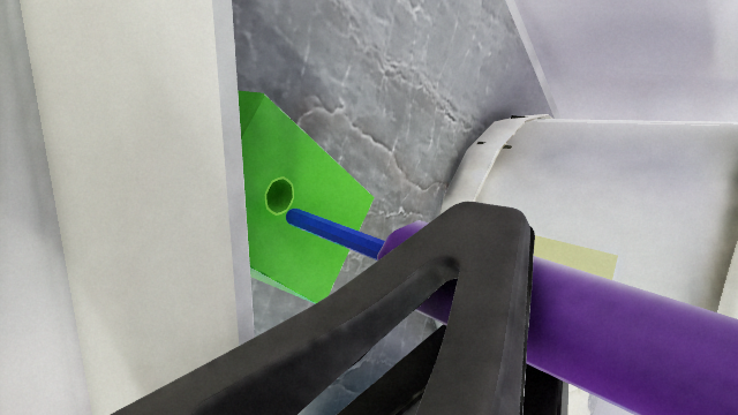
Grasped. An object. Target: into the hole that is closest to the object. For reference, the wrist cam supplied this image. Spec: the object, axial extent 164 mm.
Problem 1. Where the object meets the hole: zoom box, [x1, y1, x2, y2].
[240, 150, 360, 270]
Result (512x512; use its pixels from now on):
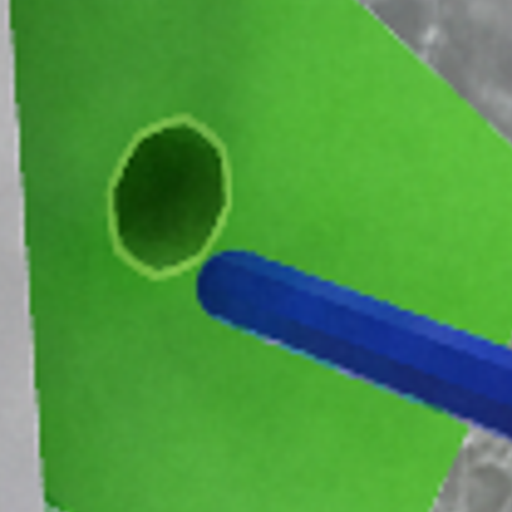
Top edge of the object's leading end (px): (222, 246)
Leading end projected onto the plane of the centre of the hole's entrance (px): (188, 271)
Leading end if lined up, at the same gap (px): (194, 203)
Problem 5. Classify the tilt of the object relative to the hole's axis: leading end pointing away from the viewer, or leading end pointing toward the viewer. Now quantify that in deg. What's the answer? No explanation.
Away, 8°
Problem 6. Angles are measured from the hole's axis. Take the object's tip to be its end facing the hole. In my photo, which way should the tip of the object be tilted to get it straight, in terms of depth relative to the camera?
Toward the camera
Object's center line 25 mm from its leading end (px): (447, 370)
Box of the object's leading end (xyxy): [183, 245, 240, 311]
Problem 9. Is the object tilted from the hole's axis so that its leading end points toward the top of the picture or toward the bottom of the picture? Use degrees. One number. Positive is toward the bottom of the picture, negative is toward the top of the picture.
-3
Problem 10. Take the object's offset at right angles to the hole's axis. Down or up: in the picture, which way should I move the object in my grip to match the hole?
up
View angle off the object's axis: 37°
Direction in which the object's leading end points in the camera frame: [-0.66, -0.21, 0.72]
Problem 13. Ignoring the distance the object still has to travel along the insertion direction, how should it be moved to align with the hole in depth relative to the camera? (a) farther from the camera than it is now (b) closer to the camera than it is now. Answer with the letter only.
b
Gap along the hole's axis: 2.4 mm
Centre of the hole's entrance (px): (170, 197)
